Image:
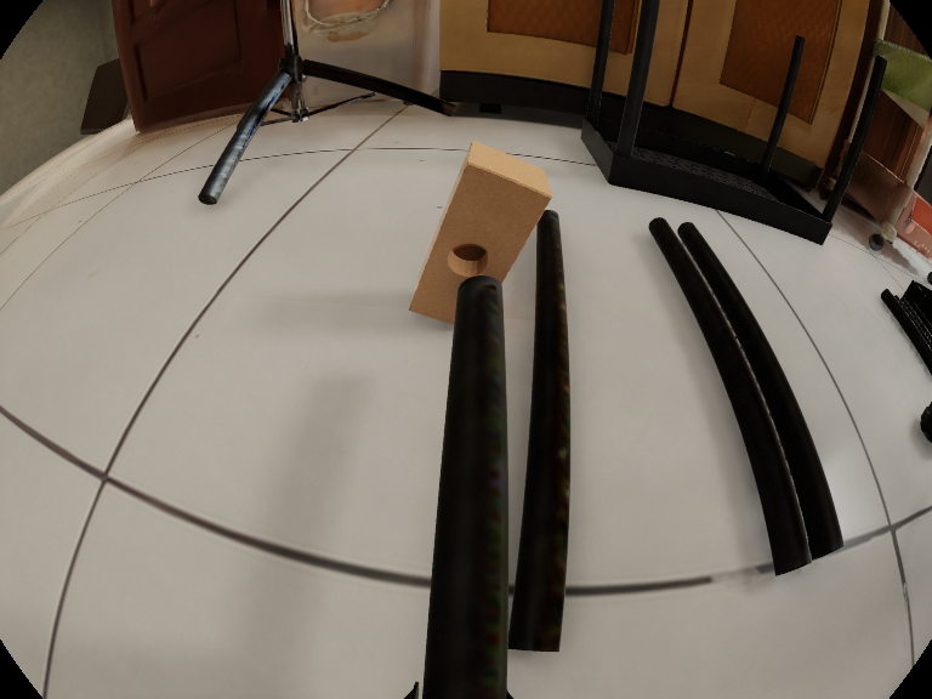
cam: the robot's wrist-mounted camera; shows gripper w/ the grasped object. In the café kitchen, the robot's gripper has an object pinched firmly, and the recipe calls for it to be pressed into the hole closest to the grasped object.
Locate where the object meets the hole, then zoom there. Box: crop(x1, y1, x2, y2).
crop(360, 190, 580, 410)
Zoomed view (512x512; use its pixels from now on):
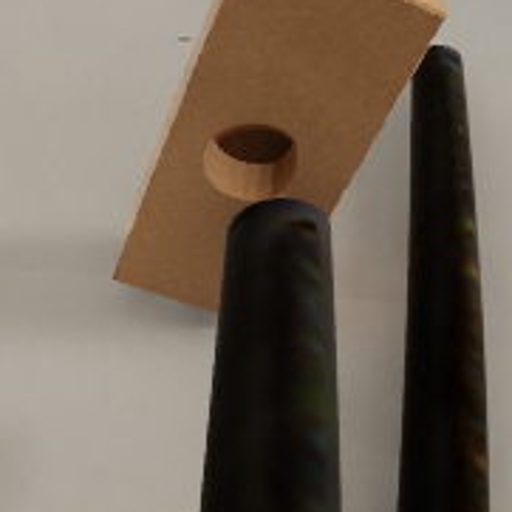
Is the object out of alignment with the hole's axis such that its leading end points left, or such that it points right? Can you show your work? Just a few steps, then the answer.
Leading end at (279, 237)
30 mm back along its center line: (276, 361)
If it were straight, that would be at (270, 364)
The difference has a component of 5.5 px right
At about 6.8 px/mm, that's 5.5 / 6.8 = 0.8 mm
Its tail end leans asin(0.8 / 30) = 2° that way, so its leading end points left
Answer: Left
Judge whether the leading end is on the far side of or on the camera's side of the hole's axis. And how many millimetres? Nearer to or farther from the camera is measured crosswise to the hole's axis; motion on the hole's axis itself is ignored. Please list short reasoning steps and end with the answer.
Leading end at (279, 237), hole at (251, 161)
Gap along the axis ≈ 27.8 mm
Pushed straight in, it lands at (286, 150)
Its miss has a component of 14.2 px towards the camera
Scale that way ≈ 4.21 px/mm
Offset = 14.2 / 4.21 = 3.4 mm
Answer: 3.4 mm to the camera's side
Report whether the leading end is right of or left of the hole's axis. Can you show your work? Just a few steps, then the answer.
Leading end at (279, 237), hole at (251, 161)
Gap along the axis ≈ 27.8 mm
Pushed straight in, it lands at (286, 150)
Its miss has a component of 33.8 px right
Scale that way ≈ 5.07 px/mm
Offset = 33.8 / 5.07 = 6.7 mm
Answer: Right
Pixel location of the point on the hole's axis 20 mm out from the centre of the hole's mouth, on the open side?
(243, 222)
